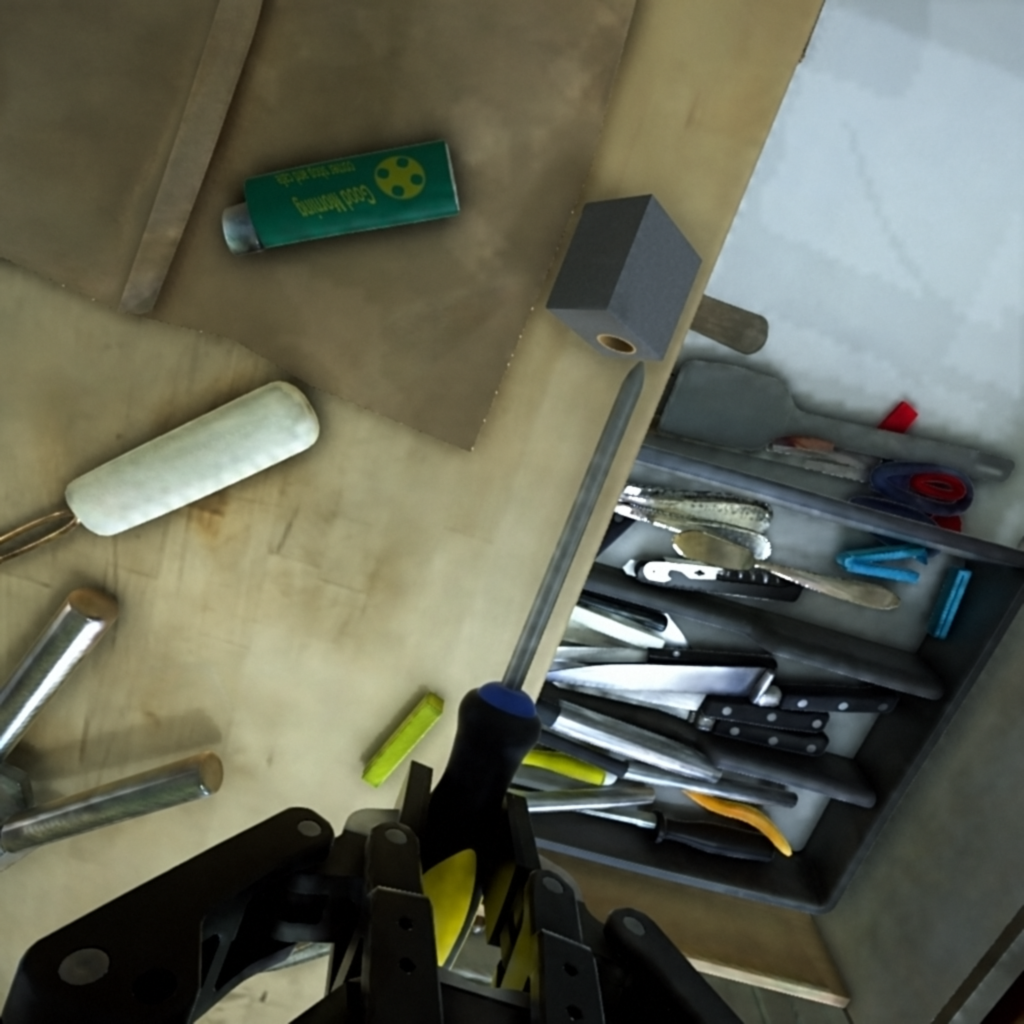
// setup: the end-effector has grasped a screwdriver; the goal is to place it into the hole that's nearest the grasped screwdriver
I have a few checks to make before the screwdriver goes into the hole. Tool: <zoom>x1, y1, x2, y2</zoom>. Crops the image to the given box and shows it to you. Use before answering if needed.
<zoom>530, 210, 780, 460</zoom>
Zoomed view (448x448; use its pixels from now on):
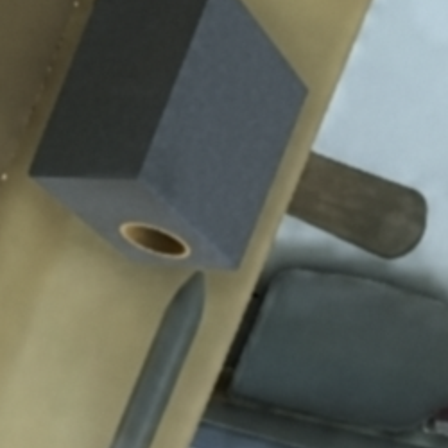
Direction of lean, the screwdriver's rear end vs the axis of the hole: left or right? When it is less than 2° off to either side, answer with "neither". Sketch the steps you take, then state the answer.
Leading end at (200, 271)
20 mm back along its center line: (155, 386)
If it were straight, that would be at (155, 386)
The difference has a component of 0.7 px left
At about 6.2 px/mm, that's 0.7 / 6.2 = 0.1 mm
Its rear end leans asin(0.1 / 20) = 0° that way
Answer: neither
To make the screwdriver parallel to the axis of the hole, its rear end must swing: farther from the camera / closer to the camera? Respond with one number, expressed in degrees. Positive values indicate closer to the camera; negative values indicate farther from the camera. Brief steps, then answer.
If it were straight, the screwdriver would be seen about 72° from end-on
It's seen about 72° from end-on
Its rear end leans 72 - 72 = 0°
Answer: 0
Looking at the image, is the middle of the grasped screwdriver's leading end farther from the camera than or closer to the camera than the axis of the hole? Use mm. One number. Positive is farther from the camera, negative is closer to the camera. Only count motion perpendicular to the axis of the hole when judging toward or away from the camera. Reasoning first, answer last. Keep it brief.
Leading end at (200, 271), hole at (154, 240)
Gap along the axis ≈ 10.0 mm
Pushed straight in, it lands at (223, 214)
Its miss has a component of 47.7 px closer to the camera
Scale that way ≈ 2.02 px/mm
Offset = 47.7 / 2.02 = 23.6 mm
Answer: -23.6
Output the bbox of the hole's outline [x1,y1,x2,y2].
[124, 225, 186, 255]
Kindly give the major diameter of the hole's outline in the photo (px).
65
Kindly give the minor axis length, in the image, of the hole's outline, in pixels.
22
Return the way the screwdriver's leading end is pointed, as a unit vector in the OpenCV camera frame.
[0.37, -0.93, 0.01]
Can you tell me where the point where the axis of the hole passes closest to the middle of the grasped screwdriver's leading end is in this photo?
(135, 291)
